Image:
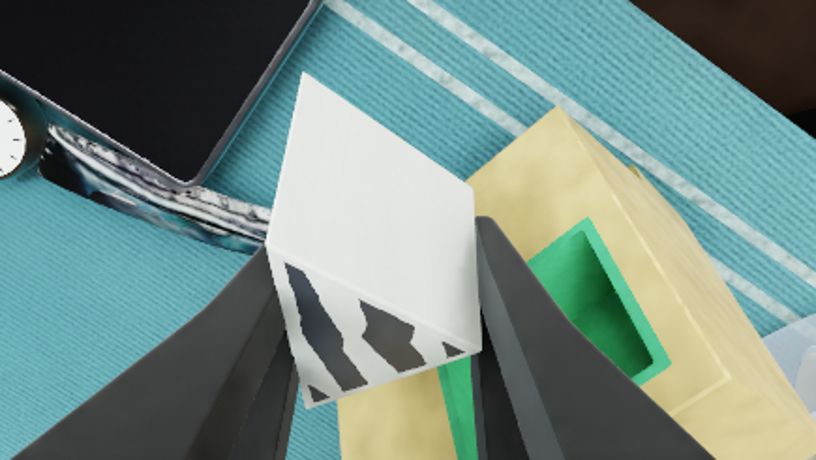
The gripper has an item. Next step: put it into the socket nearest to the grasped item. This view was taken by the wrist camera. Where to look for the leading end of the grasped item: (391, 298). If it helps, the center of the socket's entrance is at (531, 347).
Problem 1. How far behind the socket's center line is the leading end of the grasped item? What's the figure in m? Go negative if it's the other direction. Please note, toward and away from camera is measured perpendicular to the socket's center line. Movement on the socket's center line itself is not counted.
0.0082
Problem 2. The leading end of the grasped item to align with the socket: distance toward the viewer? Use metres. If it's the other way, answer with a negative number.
0.0082
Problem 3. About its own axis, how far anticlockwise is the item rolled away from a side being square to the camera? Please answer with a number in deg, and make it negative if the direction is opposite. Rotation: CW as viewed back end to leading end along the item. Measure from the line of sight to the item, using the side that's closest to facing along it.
33
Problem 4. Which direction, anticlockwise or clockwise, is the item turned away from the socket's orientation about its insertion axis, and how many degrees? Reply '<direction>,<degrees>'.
clockwise,16
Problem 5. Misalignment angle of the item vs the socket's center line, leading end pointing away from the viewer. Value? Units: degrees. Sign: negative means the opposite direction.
0
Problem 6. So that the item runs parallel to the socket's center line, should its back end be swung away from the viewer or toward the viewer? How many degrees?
0 degrees
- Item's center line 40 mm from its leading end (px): (204, 204)
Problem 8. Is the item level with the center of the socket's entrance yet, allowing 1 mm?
No
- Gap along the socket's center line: 0.0305 m
